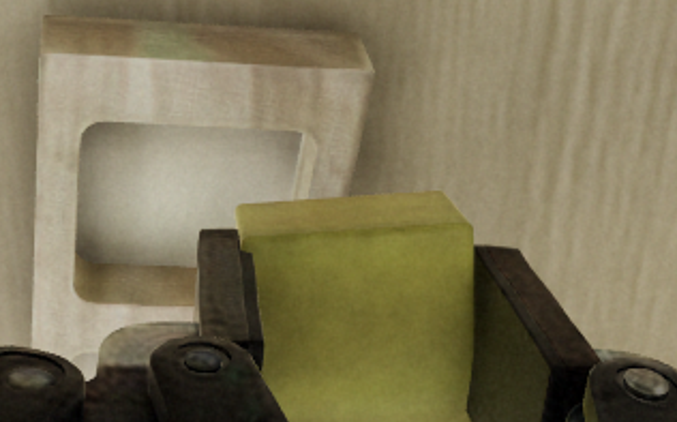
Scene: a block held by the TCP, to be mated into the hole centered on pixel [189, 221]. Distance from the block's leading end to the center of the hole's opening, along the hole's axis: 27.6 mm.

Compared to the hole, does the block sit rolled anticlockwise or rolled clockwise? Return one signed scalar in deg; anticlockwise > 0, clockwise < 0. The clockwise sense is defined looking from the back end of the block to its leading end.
+9

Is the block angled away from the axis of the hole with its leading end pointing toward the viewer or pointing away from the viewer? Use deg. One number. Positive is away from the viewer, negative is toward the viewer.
+19

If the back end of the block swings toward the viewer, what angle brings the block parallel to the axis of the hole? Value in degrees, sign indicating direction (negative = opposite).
-19

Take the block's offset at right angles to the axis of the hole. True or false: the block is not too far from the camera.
True

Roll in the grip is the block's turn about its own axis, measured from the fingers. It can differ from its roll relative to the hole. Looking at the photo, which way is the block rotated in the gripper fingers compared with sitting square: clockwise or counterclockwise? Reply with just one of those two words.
counterclockwise

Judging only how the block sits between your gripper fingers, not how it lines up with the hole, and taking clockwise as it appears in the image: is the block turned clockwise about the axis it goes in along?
No

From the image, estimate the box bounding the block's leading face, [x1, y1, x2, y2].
[233, 187, 448, 391]

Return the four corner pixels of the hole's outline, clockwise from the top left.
(81, 120), (321, 133), (285, 311), (69, 302)

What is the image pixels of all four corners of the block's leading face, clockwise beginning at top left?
(233, 202), (445, 187), (448, 378), (245, 391)

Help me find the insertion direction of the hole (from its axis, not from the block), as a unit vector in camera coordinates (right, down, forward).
[-0.04, -0.54, 0.84]

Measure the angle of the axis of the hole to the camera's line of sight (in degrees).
36°

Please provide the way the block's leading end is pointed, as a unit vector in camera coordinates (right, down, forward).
[0.02, -0.25, 0.97]

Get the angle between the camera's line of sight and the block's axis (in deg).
23°

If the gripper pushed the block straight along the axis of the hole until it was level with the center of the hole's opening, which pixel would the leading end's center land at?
(313, 188)
